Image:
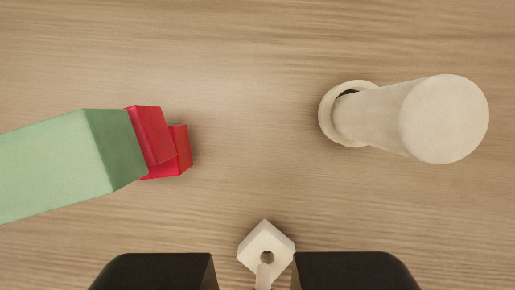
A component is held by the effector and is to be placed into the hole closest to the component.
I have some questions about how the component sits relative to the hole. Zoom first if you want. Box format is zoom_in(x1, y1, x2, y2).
zoom_in(220, 190, 320, 290)
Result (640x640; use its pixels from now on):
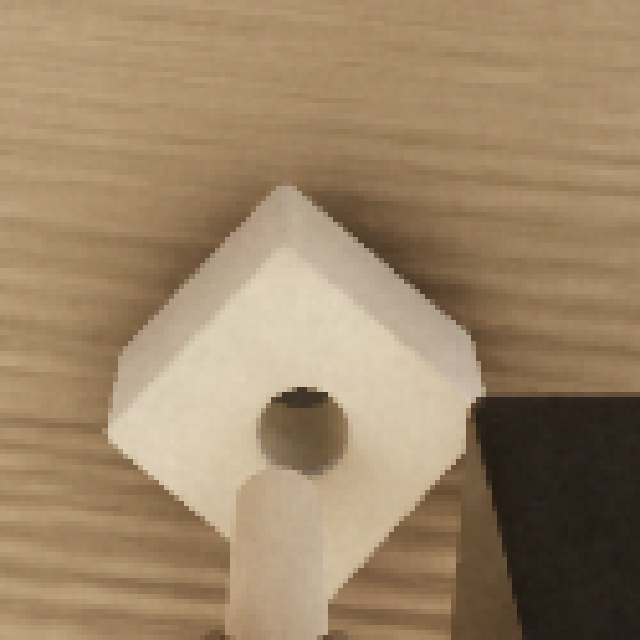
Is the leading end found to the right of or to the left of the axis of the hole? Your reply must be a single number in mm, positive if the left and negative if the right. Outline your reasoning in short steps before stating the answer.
Leading end at (278, 507), hole at (303, 433)
Gap along the axis ≈ 7.5 mm
Pushed straight in, it lands at (278, 463)
Its miss has a component of 25.6 px to the left
Scale that way ≈ 9.56 px/mm
Offset = 25.6 / 9.56 = 2.7 mm
Answer: 2.7
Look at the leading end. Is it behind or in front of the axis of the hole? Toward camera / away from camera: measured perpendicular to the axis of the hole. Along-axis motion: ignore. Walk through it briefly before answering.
Leading end at (278, 507), hole at (303, 433)
Gap along the axis ≈ 7.5 mm
Pushed straight in, it lands at (278, 463)
Its miss has a component of 29.5 px away from the viewer
Scale that way ≈ 9.02 px/mm
Offset = 29.5 / 9.02 = 3.3 mm
Answer: Behind
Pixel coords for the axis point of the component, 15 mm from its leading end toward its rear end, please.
(277, 606)
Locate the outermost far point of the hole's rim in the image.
(304, 476)
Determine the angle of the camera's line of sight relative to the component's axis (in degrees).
33°
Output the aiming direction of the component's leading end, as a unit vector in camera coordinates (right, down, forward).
[0.03, -0.12, 0.99]
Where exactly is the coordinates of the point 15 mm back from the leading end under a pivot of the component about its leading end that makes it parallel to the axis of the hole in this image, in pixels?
(279, 608)
